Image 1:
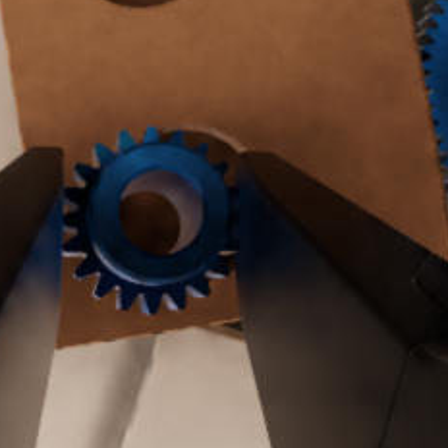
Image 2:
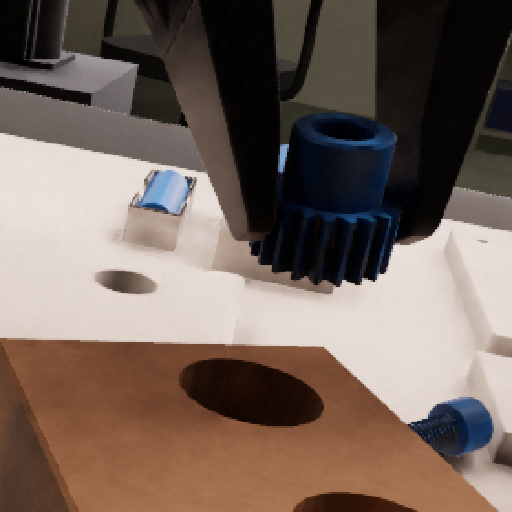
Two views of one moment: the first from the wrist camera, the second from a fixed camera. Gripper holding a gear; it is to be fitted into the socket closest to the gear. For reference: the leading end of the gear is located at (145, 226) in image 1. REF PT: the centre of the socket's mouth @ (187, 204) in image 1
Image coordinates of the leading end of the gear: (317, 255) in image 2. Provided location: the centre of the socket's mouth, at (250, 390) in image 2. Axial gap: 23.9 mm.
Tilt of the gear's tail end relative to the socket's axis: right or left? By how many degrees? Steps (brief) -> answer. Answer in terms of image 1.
Leading end at (145, 226)
20 mm back along its center line: (160, 212)
If it were straight, that would be at (142, 231)
The difference has a component of 18.2 px right
At about 9.43 px/mm, that's 18.2 / 9.43 = 1.9 mm
Its tail end leans asin(1.9 / 20) = 5° that way, so its leading end points left
Final answer: right, 5 degrees
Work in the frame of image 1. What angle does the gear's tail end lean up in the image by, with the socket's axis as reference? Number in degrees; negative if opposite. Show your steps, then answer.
Leading end at (145, 226)
20 mm back along its center line: (160, 212)
If it were straight, that would be at (142, 231)
The difference has a component of 19.3 px up in the image
At about 9.43 px/mm, that's 19.3 / 9.43 = 2.0 mm
Its tail end leans asin(2.0 / 20) = 6° that way, so its leading end points down in the image
Final answer: 6
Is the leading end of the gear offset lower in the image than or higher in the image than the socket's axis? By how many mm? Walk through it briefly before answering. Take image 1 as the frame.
Leading end at (145, 226), socket at (187, 204)
Gap along the axis ≈ 23.9 mm
Pushed straight in, it lands at (148, 221)
Its miss has a component of 17.3 px down in the image
Scale that way ≈ 6.57 px/mm
Offset = 17.3 / 6.57 = 2.6 mm
Final answer: lower, 2.6 mm
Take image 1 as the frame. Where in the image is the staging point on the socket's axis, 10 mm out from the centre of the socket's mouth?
(189, 204)
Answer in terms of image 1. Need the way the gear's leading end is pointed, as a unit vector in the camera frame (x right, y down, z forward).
[0.00, 0.16, 0.99]
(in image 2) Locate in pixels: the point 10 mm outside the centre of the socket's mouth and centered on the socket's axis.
(264, 336)
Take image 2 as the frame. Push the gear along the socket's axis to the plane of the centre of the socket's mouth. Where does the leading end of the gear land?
(281, 386)
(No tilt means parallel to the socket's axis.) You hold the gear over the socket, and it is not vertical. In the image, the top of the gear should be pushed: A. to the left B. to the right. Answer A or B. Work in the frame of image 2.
B
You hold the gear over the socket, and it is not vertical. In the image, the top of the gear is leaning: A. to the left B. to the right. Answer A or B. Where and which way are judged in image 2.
A
